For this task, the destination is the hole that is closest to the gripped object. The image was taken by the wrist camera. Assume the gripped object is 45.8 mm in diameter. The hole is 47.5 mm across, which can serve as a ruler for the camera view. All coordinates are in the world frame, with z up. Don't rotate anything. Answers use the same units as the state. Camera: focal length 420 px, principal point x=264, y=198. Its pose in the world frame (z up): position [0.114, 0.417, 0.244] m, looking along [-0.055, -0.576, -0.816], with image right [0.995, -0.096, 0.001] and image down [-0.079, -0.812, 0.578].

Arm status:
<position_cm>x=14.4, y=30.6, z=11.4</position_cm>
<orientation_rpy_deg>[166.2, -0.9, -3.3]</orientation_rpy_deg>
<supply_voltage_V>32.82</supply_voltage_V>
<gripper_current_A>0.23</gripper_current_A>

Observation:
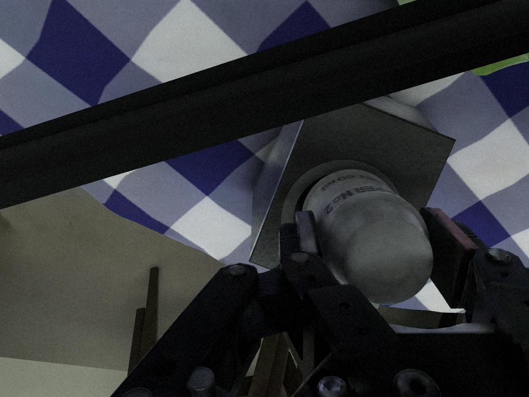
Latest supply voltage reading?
32.82 V
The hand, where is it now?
x=14.4, y=30.6, z=11.4
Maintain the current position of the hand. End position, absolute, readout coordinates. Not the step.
x=14.4, y=30.6, z=11.4
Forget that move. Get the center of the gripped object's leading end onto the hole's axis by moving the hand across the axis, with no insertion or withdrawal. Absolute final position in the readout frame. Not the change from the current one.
x=14.1, y=30.4, z=11.5
